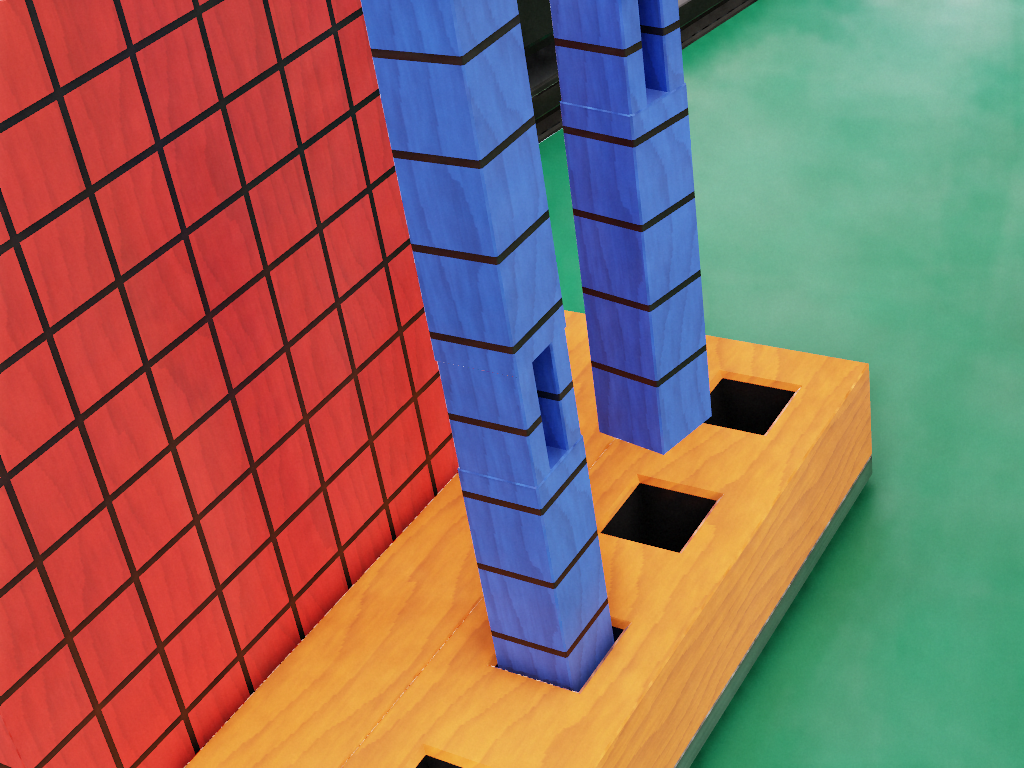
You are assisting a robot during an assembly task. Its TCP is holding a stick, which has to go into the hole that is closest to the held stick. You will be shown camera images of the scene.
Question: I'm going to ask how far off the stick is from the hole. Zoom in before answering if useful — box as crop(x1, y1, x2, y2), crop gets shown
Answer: crop(450, 130, 930, 610)
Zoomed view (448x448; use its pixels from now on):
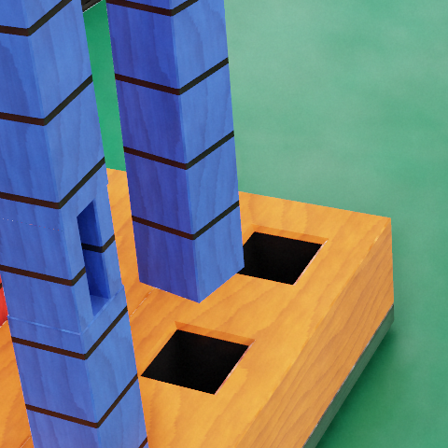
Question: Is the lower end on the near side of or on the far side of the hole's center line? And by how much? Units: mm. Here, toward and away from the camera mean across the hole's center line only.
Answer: 2 mm to the far side
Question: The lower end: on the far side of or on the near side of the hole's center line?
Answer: far side
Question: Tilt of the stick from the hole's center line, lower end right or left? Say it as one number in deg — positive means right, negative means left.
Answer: -1
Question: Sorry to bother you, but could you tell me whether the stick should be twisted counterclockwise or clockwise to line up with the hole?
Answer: Counterclockwise
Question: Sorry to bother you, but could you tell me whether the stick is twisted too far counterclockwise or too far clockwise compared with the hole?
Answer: Clockwise
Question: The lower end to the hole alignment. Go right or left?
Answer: left
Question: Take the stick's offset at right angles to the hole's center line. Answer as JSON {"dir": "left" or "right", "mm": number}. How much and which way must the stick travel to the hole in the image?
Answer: {"dir": "left", "mm": 1}
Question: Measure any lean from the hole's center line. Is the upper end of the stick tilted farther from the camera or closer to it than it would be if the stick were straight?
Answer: farther
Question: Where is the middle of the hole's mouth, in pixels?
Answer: (194, 356)
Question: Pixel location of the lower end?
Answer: (191, 275)
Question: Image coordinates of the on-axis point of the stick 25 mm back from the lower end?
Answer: (180, 155)
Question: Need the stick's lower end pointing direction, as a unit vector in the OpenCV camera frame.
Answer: [0.13, 0.85, 0.51]
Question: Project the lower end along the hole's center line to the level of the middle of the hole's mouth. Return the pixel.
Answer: (201, 350)
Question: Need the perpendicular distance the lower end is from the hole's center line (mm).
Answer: 2
